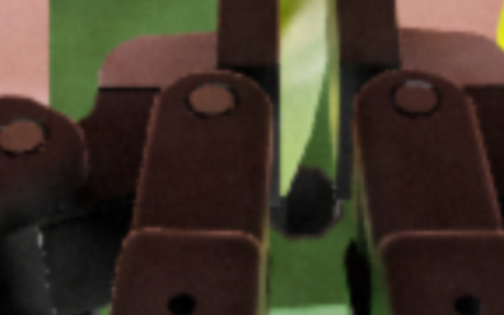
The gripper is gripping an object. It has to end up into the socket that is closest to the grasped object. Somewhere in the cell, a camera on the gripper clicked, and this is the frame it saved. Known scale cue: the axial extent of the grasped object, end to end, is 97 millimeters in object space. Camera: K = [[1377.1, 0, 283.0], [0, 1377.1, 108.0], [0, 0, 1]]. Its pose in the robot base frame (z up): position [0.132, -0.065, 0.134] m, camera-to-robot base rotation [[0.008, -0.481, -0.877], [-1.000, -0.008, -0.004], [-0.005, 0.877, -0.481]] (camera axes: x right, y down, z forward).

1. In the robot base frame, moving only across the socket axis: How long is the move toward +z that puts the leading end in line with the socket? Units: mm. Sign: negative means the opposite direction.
0

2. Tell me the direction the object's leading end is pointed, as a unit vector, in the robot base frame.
[-0.98, 0.03, 0.20]

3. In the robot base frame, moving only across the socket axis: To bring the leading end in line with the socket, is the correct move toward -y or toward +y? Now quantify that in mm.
3 mm -y

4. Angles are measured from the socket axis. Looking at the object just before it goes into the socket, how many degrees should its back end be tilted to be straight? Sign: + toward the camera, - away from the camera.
+11.8°

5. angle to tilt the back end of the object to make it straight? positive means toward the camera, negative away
+11.8°

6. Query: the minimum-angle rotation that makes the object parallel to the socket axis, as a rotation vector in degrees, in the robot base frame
[0, -12, 1]

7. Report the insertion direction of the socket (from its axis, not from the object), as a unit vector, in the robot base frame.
[-1.00, 0.00, 0.00]

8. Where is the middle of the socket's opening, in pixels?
(301, 202)

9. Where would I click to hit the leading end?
(282, 194)

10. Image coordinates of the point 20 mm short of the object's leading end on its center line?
(286, 109)

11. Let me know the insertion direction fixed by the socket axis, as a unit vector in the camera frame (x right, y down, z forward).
[-0.01, 0.48, 0.88]

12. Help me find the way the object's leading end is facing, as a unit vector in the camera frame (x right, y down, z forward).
[-0.03, 0.65, 0.76]

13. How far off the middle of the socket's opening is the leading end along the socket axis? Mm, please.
2 mm

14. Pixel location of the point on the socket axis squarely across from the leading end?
(301, 197)

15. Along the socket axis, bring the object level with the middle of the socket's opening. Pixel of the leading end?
(282, 199)

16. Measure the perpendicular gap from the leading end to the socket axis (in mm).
3
